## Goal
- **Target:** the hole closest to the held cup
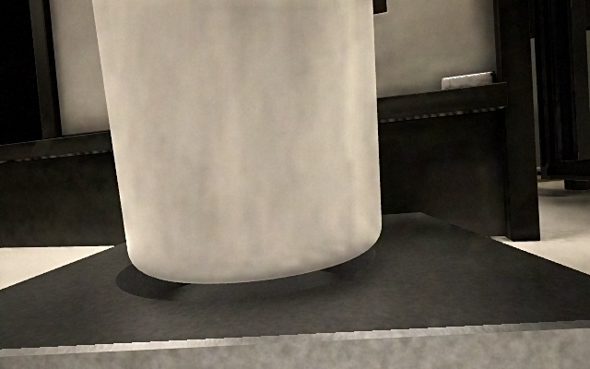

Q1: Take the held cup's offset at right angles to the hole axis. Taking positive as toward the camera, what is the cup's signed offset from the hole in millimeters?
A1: +4 mm

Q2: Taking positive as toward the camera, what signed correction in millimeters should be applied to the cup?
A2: -4 mm

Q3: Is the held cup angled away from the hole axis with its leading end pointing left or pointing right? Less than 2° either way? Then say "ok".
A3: ok
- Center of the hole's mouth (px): [251, 255]
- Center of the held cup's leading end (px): [261, 250]
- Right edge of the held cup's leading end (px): [369, 237]
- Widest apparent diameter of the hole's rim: 261 px
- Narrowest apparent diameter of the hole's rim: 62 px
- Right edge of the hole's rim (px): [368, 243]
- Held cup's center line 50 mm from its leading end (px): [243, 60]
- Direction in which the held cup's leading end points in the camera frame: [0.09, 1.00, 0.03]
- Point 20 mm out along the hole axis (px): [246, 183]
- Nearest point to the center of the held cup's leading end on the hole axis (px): [250, 247]
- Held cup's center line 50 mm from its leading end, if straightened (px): [246, 60]
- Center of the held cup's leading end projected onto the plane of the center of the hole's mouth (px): [261, 258]
